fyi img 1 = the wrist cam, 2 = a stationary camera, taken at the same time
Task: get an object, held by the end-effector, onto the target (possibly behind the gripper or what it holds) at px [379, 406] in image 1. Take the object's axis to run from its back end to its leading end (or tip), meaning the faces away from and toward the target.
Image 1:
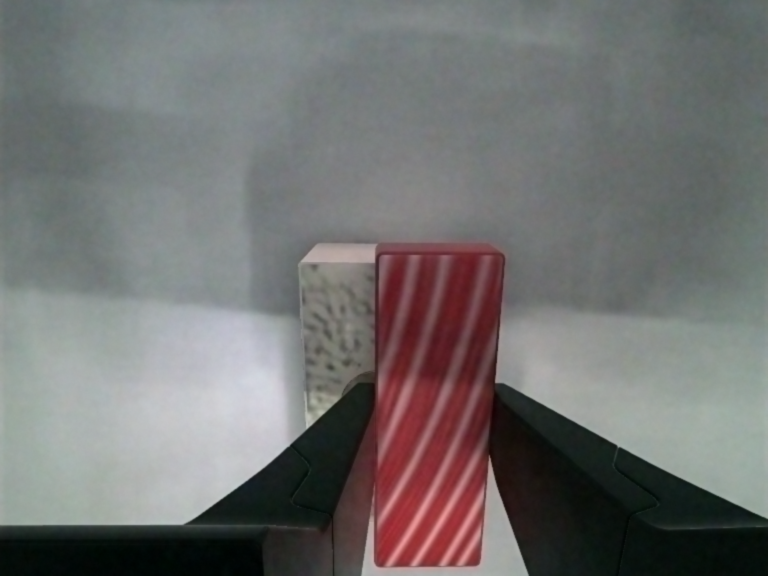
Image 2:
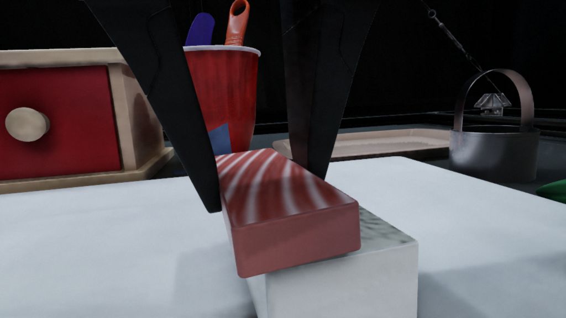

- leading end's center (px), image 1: (427, 400)
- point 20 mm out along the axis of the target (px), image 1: (374, 458)
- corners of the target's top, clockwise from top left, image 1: (296, 261), (463, 263), (449, 528), (309, 524)
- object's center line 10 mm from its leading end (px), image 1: (433, 423)
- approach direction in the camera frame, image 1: [0.03, -0.28, 0.96]
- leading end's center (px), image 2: (264, 206)
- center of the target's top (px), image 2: (297, 203)
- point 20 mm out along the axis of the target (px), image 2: (294, 141)
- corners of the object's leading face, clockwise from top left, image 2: (214, 182), (274, 172), (364, 254), (239, 285)
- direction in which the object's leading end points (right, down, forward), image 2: [0.11, 0.97, 0.21]
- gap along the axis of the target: 1.5 mm
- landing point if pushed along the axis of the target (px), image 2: (264, 211)
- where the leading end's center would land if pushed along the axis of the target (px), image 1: (427, 397)
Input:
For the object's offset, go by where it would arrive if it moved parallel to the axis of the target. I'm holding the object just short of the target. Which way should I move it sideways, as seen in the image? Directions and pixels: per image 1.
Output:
Left.
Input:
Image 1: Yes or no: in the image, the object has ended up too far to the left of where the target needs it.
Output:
No
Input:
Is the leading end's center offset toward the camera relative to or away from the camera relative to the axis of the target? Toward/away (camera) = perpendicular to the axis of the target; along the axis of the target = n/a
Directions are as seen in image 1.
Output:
toward
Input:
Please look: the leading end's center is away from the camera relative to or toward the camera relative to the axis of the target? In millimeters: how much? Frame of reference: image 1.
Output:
toward, 2.4 mm
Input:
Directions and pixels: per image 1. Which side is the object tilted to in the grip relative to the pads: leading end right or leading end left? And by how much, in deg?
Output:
0°
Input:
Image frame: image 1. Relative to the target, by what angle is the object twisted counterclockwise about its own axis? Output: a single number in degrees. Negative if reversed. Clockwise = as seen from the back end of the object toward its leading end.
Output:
0
